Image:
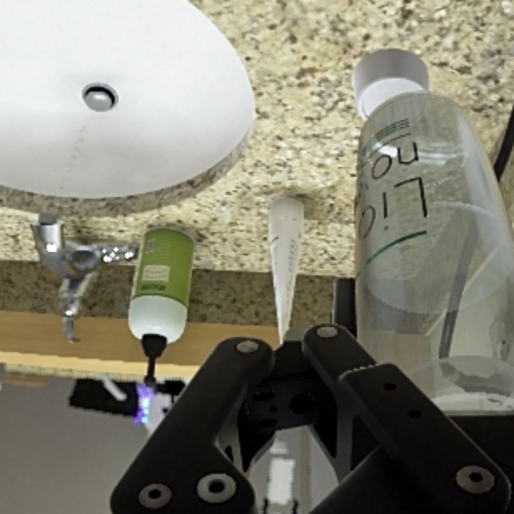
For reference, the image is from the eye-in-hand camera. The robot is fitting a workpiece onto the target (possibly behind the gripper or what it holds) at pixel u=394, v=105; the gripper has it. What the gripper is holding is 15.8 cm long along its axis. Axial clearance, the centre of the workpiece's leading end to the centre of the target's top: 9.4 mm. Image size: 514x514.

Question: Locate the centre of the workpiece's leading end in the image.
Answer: (418, 141)

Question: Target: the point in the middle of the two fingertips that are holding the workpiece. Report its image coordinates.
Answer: (439, 299)

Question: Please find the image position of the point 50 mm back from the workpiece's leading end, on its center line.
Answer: (429, 208)

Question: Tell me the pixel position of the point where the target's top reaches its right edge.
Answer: (430, 100)

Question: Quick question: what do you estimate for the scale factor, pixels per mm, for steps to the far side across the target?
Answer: 1.6

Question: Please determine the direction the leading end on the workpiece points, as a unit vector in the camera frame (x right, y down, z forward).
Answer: [0.01, -0.75, 0.66]

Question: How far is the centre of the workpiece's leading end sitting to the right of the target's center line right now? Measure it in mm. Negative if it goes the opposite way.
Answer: 8.6

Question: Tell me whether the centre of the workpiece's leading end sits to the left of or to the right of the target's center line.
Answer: Right

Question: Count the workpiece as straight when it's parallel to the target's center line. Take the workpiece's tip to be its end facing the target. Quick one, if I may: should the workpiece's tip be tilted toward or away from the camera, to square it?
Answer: Toward

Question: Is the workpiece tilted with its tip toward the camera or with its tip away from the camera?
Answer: It's tilted 15° with its tip away from the camera.

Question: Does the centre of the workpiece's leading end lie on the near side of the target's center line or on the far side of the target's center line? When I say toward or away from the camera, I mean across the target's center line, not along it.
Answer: Far side
